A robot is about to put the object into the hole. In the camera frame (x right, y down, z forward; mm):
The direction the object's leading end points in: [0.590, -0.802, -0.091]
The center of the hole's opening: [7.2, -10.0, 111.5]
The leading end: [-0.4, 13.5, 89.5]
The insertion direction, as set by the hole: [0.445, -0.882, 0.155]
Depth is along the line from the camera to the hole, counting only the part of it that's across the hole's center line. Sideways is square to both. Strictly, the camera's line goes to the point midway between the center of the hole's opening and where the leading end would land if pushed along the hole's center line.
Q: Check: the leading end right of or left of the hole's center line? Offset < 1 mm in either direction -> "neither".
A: Right
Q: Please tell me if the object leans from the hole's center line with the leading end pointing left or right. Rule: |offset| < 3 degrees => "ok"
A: Right
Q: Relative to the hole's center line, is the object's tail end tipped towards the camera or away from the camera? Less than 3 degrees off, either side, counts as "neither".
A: Away
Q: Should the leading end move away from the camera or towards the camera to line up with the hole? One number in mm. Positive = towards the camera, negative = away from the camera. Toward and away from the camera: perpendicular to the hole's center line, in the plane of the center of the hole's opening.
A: -18
